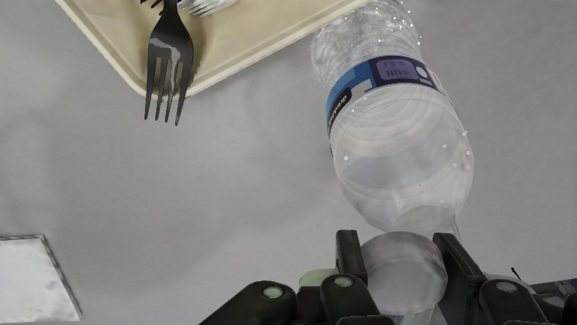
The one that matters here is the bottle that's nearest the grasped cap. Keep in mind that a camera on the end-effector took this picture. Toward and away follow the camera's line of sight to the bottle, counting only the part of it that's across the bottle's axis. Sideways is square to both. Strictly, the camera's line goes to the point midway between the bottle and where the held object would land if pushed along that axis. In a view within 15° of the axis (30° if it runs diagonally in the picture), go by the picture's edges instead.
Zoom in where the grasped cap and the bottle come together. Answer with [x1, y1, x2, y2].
[280, 105, 500, 325]
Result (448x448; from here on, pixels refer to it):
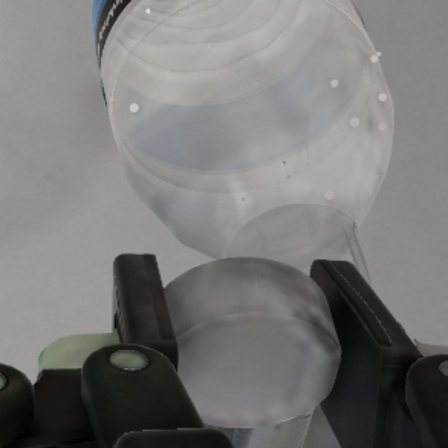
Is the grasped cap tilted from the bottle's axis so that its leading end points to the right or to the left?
right
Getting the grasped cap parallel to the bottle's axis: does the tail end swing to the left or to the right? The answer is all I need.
right
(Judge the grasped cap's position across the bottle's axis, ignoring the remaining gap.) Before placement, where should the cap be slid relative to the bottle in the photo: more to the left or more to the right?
It should be slid more to the right.
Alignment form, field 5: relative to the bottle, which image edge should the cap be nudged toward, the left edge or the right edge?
Right edge
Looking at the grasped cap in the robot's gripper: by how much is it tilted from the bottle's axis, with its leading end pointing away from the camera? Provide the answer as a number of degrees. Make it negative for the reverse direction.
2
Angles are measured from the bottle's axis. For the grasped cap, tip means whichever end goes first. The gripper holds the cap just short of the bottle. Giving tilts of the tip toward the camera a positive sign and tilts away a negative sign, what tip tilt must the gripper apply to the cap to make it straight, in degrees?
+2°
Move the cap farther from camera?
Yes
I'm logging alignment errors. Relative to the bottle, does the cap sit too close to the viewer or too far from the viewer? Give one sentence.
It sits too close to the viewer.
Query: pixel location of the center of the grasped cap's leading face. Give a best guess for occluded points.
[236, 316]
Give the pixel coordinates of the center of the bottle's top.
[305, 286]
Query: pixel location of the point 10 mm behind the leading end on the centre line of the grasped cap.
[245, 365]
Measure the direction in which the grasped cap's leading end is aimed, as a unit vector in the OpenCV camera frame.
[0.04, -0.61, 0.79]
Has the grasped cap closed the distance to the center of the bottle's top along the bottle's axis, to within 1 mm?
no
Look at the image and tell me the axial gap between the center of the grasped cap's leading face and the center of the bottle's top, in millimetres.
12 mm
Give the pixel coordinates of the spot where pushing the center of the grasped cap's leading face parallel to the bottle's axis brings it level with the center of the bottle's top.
[222, 261]
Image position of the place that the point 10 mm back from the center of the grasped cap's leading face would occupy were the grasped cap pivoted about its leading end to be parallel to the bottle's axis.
[249, 365]
